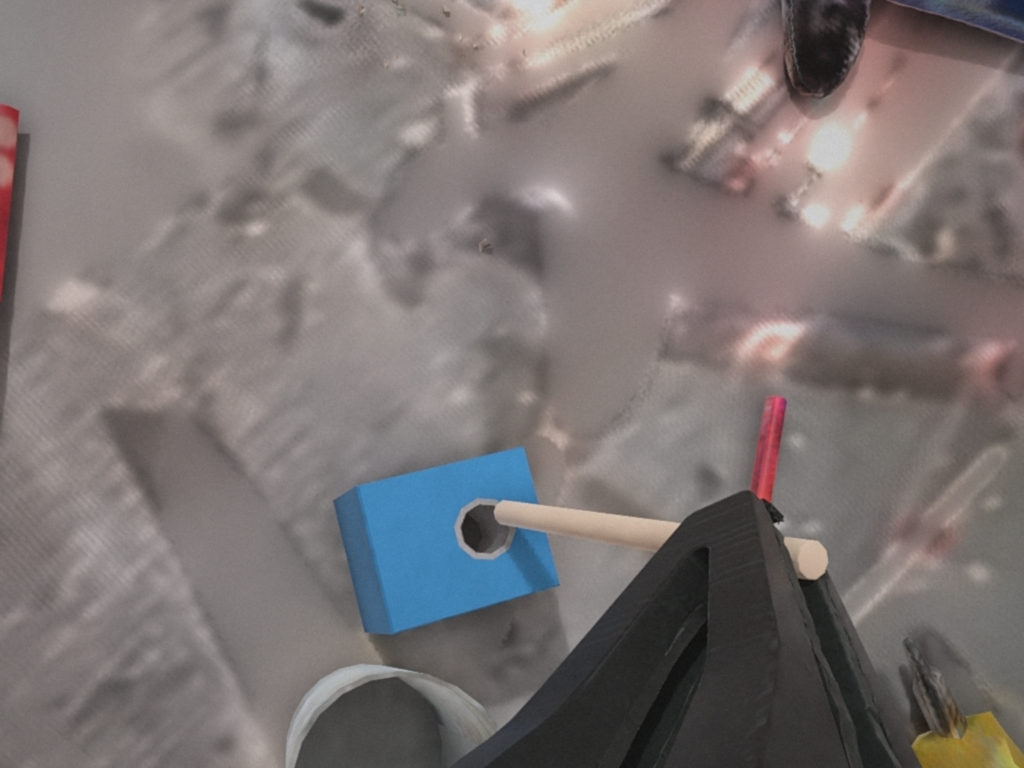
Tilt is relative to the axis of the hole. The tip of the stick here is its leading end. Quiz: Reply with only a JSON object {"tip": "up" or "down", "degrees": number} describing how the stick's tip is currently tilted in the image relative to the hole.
{"tip": "up", "degrees": 10}
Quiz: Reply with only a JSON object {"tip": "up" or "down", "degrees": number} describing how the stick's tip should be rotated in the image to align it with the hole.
{"tip": "down", "degrees": 10}
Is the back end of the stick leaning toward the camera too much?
No
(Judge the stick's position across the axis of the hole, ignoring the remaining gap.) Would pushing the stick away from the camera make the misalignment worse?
Yes
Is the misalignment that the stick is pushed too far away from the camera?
Yes
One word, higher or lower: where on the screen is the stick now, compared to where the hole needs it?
higher
